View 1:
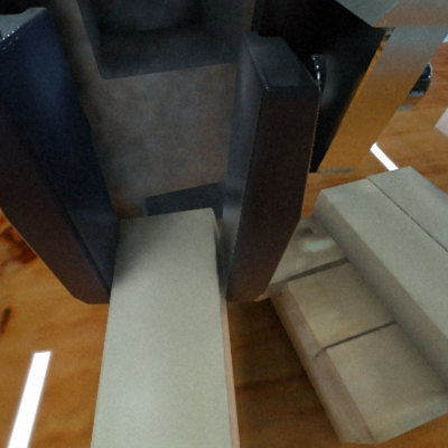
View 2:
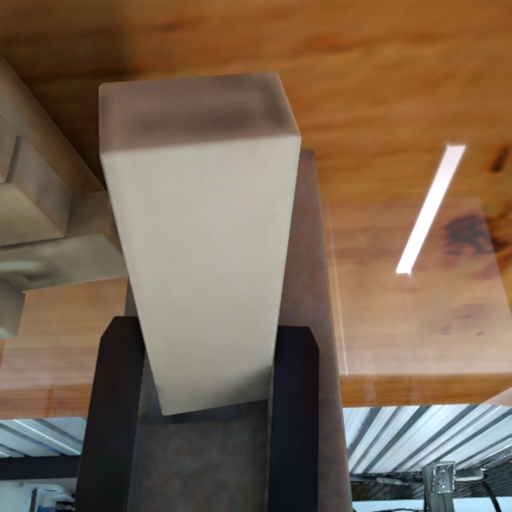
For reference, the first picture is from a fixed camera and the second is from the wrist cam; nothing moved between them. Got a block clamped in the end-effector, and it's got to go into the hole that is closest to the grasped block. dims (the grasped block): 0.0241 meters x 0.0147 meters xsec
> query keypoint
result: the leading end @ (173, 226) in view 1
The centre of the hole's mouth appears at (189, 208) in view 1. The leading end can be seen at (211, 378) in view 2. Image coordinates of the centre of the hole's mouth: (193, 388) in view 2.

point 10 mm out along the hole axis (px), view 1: (197, 235)
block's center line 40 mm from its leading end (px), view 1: (171, 408)
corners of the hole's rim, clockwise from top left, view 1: (138, 198), (232, 178), (229, 216), (150, 235)
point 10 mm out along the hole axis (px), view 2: (181, 377)
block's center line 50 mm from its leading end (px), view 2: (203, 238)
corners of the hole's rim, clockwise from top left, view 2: (145, 361), (244, 352), (245, 419), (140, 426)
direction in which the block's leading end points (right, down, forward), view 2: [-0.04, 0.63, 0.78]
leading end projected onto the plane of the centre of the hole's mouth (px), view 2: (216, 383)
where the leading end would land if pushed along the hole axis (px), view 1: (170, 214)
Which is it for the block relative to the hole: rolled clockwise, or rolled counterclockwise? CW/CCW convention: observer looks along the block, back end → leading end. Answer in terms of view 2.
counterclockwise
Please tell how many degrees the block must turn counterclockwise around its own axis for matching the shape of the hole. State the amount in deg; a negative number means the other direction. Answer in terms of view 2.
-10
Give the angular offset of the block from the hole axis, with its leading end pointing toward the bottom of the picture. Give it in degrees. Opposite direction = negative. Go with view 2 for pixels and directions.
+10
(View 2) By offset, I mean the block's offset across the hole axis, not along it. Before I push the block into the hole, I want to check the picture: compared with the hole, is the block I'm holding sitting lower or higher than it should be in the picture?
higher
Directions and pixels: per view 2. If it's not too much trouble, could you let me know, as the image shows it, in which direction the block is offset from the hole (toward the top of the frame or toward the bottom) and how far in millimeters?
Toward the top of the frame, 1.0 mm
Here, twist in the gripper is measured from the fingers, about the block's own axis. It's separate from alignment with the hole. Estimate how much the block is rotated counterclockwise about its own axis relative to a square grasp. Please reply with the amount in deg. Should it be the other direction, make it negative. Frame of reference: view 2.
+10
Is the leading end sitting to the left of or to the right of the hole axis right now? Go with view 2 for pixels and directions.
right
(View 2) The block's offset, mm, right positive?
5.6 mm
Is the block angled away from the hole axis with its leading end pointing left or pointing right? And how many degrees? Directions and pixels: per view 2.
left, 12 deg
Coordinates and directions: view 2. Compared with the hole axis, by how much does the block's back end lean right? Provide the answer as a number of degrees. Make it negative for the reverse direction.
+12
